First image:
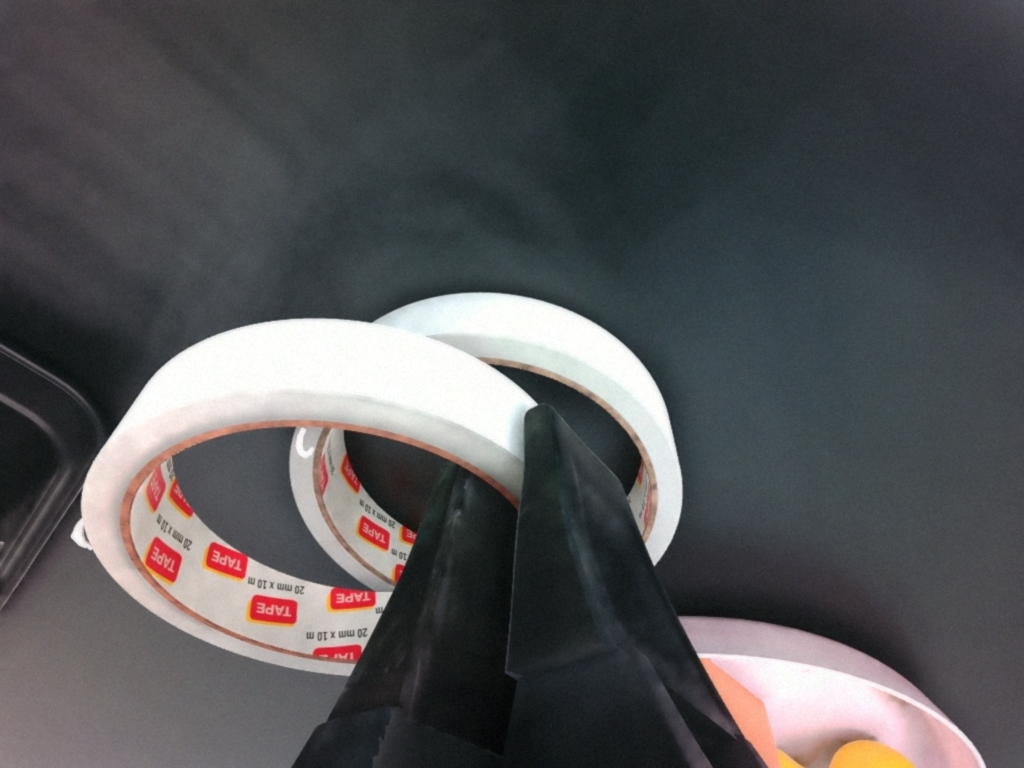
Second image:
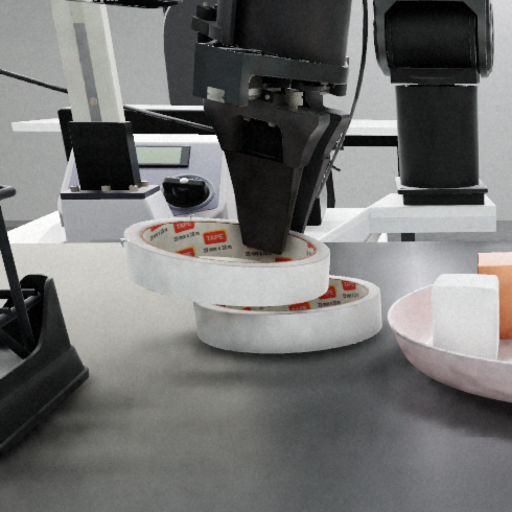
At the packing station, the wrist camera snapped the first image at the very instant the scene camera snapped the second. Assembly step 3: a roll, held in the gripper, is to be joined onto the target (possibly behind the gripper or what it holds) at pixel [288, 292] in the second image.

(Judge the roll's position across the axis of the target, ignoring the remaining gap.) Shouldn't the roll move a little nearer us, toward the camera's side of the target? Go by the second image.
No
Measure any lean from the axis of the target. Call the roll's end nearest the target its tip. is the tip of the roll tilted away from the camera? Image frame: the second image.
yes
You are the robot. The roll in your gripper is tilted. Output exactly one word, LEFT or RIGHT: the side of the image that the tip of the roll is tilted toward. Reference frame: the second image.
LEFT
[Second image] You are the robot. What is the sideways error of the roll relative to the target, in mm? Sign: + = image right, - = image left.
-26.3 mm
